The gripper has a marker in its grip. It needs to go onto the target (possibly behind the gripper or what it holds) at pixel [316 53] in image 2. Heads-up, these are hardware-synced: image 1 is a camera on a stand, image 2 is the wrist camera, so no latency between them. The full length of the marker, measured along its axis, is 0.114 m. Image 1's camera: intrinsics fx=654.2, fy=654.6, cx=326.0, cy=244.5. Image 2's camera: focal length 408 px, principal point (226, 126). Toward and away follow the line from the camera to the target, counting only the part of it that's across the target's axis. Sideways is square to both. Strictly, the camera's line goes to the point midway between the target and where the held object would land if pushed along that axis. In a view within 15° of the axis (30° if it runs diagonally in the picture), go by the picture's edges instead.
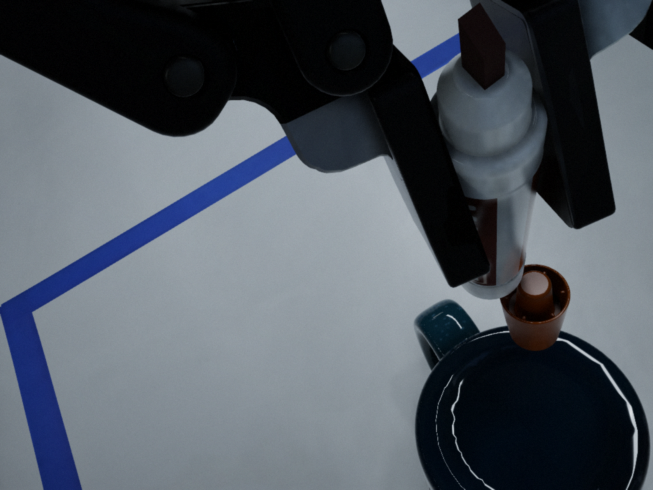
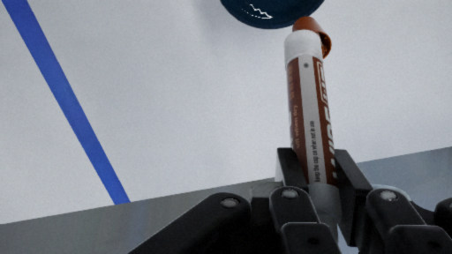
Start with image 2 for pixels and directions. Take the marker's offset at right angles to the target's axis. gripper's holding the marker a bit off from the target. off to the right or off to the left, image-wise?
to the left

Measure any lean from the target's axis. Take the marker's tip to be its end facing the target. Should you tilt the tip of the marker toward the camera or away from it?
away

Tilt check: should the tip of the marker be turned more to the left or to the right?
left

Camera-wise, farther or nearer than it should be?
Nearer

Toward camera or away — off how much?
11.1 mm toward the camera.

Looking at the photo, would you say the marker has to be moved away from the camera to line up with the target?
Yes
